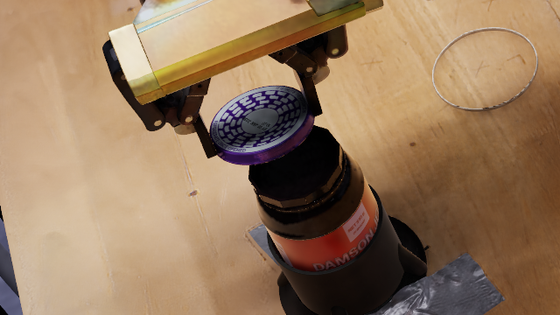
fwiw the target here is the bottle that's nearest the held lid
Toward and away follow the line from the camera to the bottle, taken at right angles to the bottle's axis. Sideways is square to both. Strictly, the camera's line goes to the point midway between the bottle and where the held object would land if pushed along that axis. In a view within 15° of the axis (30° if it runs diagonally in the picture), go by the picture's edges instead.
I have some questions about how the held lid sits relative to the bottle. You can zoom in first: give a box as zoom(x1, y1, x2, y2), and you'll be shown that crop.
zoom(140, 0, 370, 230)
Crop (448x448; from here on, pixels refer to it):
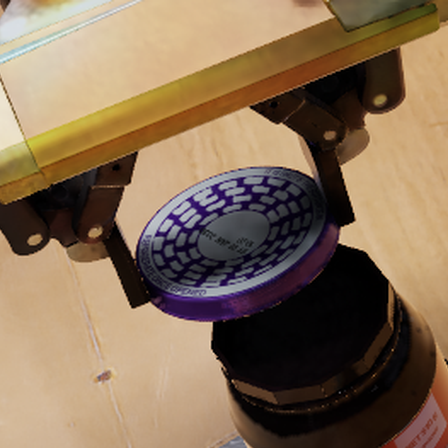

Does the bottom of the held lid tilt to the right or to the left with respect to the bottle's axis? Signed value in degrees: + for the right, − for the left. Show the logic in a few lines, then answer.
Bottom at (240, 251)
10 mm back along its center line: (231, 228)
If it were straight, that would be at (230, 232)
The difference has a component of 2.6 px to the right
At about 3.13 px/mm, that's 2.6 / 3.13 = 0.8 mm
Its back end leans asin(0.8 / 10) = 5° that way, so its bottom points to the left
Final answer: -5

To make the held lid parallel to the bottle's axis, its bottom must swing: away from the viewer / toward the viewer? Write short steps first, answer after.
If it were straight, the held lid would be seen about 43° from end-on
It's seen about 53° from end-on
Its back end leans 53 - 43 = 10° away from the viewer, so its bottom points toward the viewer
Final answer: Away

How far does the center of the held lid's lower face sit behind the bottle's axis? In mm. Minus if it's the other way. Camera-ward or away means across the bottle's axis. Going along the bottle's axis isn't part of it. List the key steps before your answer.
Bottom at (240, 251), bottle at (299, 314)
Gap along the axis ≈ 11.6 mm
Pushed straight on, it lands at (251, 273)
Its miss has a component of 58.1 px away from the viewer
Scale that way ≈ 2.3 px/mm
Offset = 58.1 / 2.3 = 25.3 mm
Final answer: 25.3

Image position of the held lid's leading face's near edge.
(270, 308)

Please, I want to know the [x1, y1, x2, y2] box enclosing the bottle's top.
[211, 239, 389, 391]

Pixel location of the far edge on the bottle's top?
(267, 252)
